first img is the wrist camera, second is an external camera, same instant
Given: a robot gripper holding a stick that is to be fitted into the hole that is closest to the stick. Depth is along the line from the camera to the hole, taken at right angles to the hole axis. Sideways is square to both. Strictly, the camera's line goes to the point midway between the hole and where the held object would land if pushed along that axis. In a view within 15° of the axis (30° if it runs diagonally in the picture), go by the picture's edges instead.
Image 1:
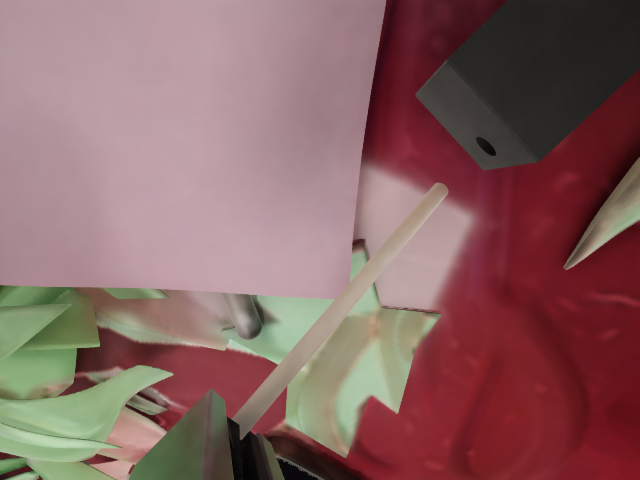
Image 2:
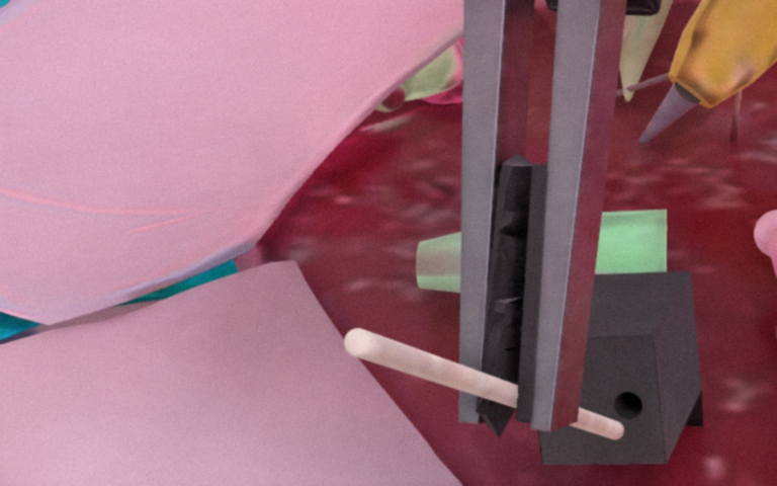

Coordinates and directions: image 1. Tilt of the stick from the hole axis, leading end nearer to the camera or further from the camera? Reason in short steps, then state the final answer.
If it were straight, the stick would be seen about 78° from end-on
It's seen about 53° from end-on
Its tail end leans 78 - 53 = 25° nearer to the camera, so its leading end points further from the camera
Answer: further
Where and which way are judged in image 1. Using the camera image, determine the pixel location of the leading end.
(442, 188)
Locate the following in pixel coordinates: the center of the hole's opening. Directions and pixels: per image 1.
(485, 146)
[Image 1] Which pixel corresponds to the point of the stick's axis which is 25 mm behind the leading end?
(385, 254)
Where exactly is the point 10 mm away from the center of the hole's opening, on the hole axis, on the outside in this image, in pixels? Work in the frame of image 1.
(456, 173)
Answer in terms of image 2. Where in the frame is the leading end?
(615, 430)
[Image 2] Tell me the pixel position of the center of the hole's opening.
(628, 405)
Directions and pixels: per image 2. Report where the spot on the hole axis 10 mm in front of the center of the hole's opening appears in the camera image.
(619, 421)
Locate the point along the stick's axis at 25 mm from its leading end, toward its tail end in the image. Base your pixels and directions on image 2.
(590, 422)
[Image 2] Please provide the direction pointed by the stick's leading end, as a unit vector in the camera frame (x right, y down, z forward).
[0.32, 0.16, 0.94]
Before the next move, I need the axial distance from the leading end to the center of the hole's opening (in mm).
15.1
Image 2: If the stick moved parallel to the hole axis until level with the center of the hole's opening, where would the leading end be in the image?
(628, 406)
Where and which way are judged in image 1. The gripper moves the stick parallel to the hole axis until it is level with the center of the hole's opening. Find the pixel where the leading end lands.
(485, 146)
